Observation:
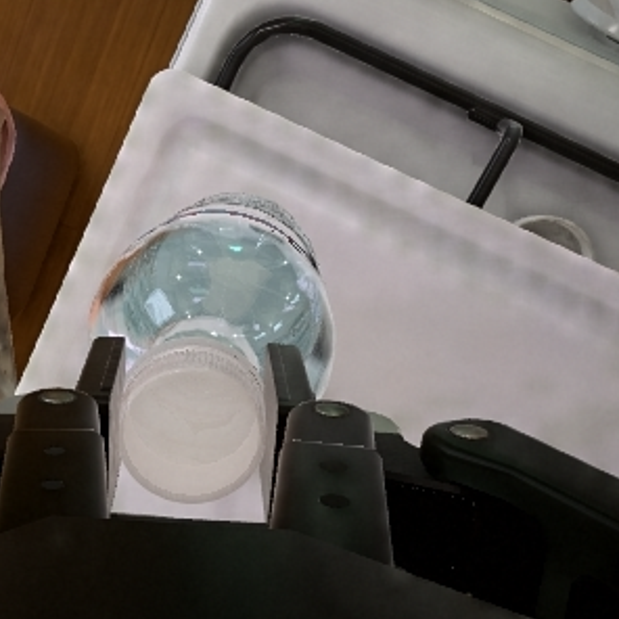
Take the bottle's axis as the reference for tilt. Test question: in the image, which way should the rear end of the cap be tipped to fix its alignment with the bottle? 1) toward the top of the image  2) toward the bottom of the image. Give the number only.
1
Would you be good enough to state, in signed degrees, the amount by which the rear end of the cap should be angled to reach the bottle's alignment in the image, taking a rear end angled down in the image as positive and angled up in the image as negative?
-6°
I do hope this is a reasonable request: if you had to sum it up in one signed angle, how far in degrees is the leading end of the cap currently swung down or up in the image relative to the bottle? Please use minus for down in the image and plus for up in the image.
+6°
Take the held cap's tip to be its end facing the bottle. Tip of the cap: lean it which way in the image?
Right
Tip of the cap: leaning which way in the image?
Left
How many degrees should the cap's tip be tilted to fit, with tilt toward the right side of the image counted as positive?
3°
